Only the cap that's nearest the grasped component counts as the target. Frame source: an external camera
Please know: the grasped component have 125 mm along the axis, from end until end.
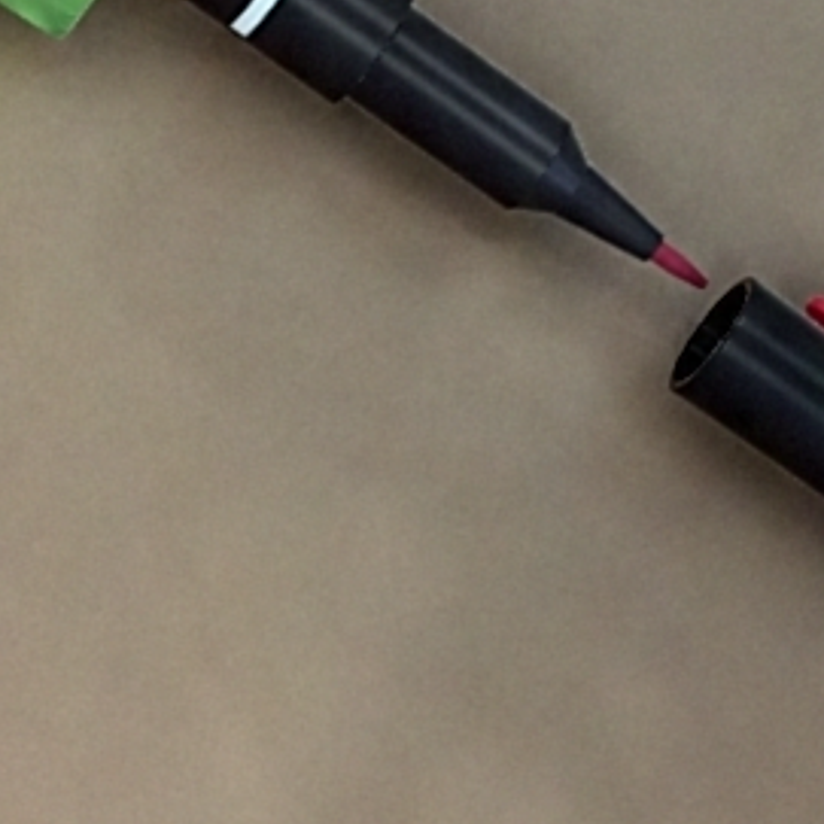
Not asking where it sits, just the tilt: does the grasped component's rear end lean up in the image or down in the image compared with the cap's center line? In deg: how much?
0°
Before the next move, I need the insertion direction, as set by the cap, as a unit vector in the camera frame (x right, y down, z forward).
[0.79, 0.57, 0.21]
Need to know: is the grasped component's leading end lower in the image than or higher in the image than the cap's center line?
Higher
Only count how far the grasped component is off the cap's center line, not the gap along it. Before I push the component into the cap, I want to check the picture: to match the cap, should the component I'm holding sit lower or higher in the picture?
lower
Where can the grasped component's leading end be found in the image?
[707, 286]
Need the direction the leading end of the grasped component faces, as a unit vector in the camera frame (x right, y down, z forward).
[0.79, 0.57, 0.22]
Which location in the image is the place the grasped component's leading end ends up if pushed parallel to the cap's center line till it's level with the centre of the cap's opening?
[725, 300]
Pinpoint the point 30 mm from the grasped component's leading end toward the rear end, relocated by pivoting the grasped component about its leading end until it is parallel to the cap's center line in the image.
[392, 58]
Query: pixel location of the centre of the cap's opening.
[710, 332]
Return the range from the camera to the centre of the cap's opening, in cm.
36.6 cm
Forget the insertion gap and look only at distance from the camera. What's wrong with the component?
Too far from the camera.
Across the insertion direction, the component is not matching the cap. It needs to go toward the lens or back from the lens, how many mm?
Toward the lens, 2.3 mm.
